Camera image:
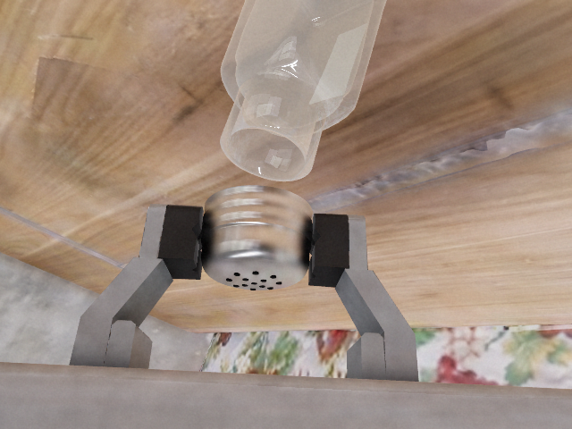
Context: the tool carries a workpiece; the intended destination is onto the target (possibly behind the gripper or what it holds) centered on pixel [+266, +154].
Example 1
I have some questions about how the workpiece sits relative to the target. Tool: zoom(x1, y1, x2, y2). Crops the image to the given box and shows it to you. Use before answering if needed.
zoom(110, 130, 360, 380)
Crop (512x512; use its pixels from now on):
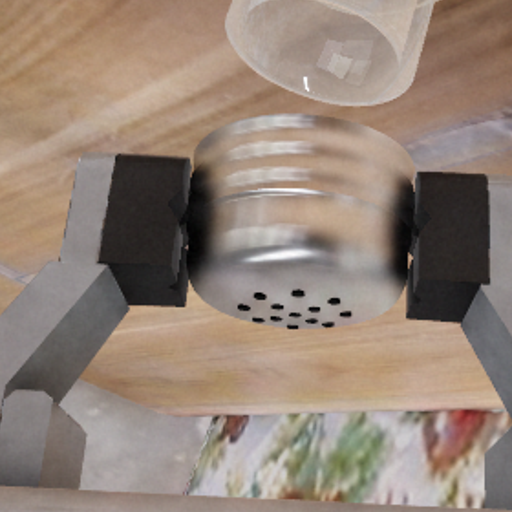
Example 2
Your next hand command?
Swing the workpiece's tail end 12 deg left, pivoting on its leading end. Shift the workpiece 3.2 mm left and 3.3 mm to the near side. Then push it straight on.
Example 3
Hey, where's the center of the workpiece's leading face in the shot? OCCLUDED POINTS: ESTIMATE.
[304, 169]
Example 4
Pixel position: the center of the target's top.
[319, 51]
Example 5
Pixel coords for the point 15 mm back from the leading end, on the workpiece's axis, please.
[298, 264]
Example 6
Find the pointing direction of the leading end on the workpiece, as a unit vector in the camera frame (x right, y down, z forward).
[0.03, -0.89, 0.45]
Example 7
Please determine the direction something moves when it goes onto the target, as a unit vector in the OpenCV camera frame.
[0.24, -0.86, 0.45]
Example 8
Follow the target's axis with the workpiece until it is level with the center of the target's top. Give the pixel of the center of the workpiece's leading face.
[336, 68]
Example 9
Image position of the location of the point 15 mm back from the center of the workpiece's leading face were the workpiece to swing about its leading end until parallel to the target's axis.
[275, 260]
